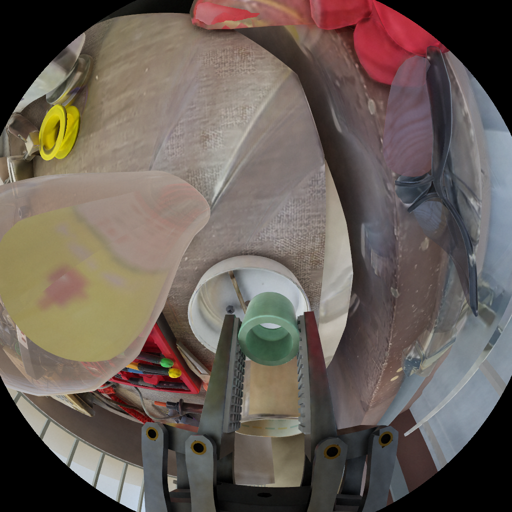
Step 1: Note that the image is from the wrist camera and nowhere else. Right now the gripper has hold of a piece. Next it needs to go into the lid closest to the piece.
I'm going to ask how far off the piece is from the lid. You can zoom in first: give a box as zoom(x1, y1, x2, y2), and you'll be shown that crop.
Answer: zoom(130, 140, 410, 420)
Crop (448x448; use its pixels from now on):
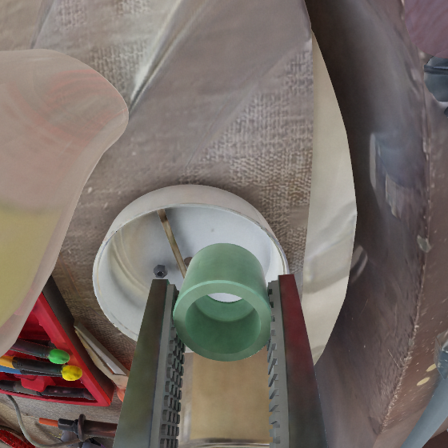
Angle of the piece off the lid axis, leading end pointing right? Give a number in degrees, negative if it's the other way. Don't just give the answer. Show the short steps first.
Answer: Leading end at [225, 276]
30 mm back along its center line: [222, 321]
If it were straight, that would be at [235, 338]
The difference has a component of 11.9 px left
At about 3.45 px/mm, that's 11.9 / 3.45 = 3.4 mm
Its tail end leans asin(3.4 / 30) = 7° that way, so its leading end points right
Final answer: 7
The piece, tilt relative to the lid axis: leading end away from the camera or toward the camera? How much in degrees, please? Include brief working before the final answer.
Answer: Leading end at [225, 276]
30 mm back along its center line: [222, 321]
If it were straight, that would be at [235, 338]
The difference has a component of 16.0 px toward the camera
At about 2.16 px/mm, that's 16.0 / 2.16 = 7.4 mm
Its tail end leans asin(7.4 / 30) = 14° that way, so its leading end points away from the camera
Final answer: 14° away
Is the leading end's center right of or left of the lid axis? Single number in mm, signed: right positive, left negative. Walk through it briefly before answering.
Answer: Leading end at [225, 276], lid at [190, 292]
Gap along the axis ≈ 19.8 mm
Pushed straight in, it lands at [221, 247]
Its miss has a component of 33.7 px right
Scale that way ≈ 2.25 px/mm
Offset = 33.7 / 2.25 = 15.0 mm
Final answer: 15.0
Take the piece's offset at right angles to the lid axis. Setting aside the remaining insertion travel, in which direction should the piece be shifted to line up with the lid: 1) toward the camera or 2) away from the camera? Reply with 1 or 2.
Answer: 2
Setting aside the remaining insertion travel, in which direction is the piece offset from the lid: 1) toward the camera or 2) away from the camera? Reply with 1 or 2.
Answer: 1
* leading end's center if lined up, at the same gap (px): [190, 323]
